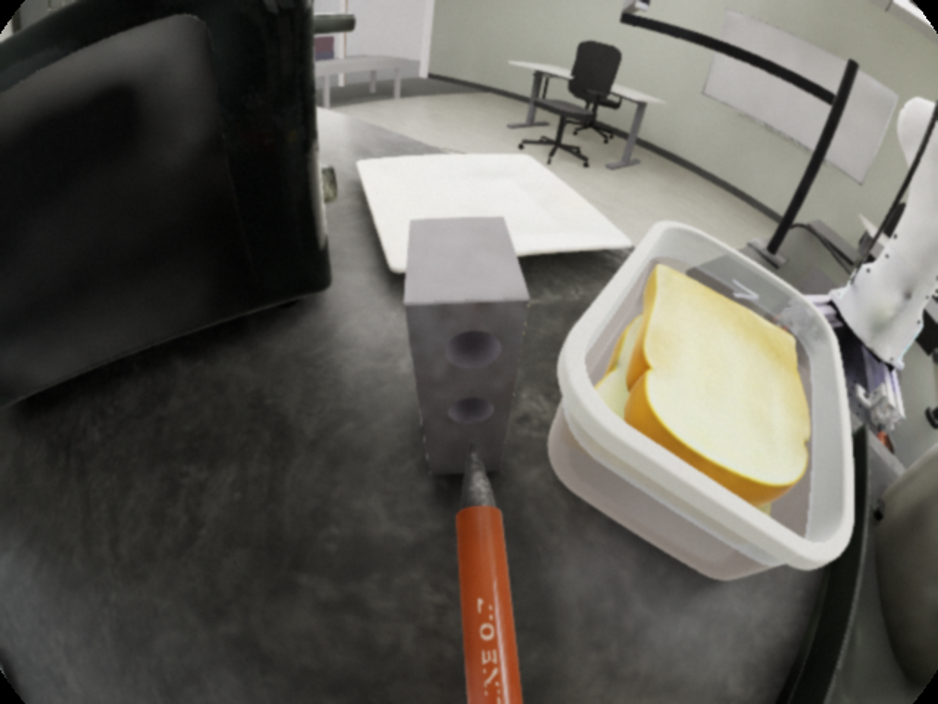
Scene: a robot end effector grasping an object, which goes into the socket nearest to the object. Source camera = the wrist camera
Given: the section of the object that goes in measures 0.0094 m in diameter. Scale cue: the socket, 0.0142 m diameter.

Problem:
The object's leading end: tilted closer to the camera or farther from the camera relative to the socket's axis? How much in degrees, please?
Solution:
Farther, 4°
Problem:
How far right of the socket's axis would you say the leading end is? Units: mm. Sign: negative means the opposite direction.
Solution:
-0.6
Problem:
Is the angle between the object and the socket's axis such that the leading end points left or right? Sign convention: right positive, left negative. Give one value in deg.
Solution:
1
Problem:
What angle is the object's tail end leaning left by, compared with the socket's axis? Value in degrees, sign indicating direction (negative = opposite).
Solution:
1
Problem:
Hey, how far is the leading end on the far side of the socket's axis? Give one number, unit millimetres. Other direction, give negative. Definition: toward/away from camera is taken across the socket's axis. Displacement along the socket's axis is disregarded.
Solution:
0.1
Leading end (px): x=472, y=443
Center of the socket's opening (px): x=471, y=411
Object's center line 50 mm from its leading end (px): x=487, y=616
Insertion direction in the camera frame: [-0.08, -0.74, 0.67]
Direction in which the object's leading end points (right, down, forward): [-0.07, -0.70, 0.71]
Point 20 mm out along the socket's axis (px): x=477, y=469
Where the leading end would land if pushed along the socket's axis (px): x=469, y=411
